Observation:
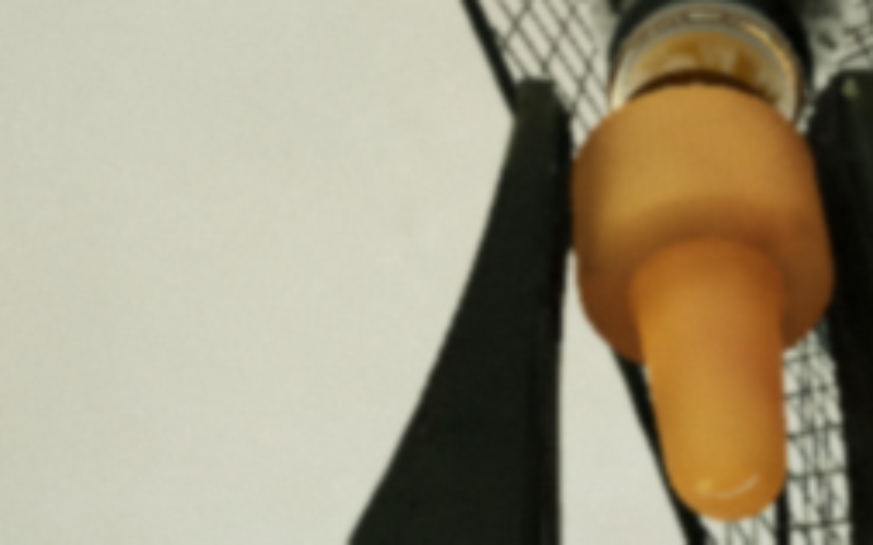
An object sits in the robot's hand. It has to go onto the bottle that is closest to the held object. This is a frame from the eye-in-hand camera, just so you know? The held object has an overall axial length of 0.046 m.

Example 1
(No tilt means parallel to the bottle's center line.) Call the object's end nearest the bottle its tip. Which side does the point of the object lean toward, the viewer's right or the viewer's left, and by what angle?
The viewer's left, 9.5°
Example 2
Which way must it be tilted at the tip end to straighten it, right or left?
right
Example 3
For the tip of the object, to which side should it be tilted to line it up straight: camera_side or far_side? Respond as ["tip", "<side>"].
["tip", "far_side"]
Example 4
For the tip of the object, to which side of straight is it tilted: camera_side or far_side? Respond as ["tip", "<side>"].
["tip", "camera_side"]
